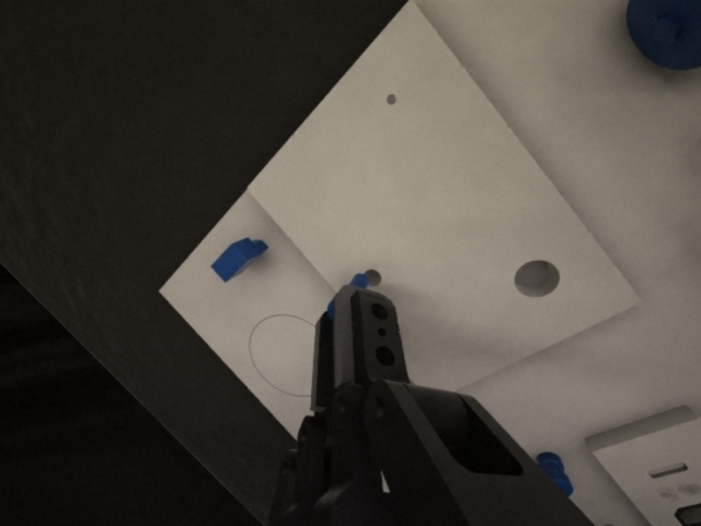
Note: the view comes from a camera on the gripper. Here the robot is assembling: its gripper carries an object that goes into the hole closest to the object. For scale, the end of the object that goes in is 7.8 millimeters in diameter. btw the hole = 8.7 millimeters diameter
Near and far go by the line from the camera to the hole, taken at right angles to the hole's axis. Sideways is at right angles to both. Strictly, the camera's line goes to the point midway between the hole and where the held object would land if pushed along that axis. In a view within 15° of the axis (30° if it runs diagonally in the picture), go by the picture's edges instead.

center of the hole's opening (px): (371, 278)
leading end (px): (361, 280)
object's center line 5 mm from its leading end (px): (358, 285)
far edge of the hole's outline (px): (367, 285)
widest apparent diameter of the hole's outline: 18 px
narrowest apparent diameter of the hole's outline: 16 px
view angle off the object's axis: 36°
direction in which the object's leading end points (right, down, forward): [0.33, -0.45, 0.83]
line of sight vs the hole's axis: 24°
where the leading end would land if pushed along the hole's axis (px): (365, 273)
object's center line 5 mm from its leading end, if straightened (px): (359, 284)
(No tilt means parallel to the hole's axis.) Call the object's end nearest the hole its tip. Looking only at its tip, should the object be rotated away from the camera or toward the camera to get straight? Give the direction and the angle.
Away from the camera, 11°
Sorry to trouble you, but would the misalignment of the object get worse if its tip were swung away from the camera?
No
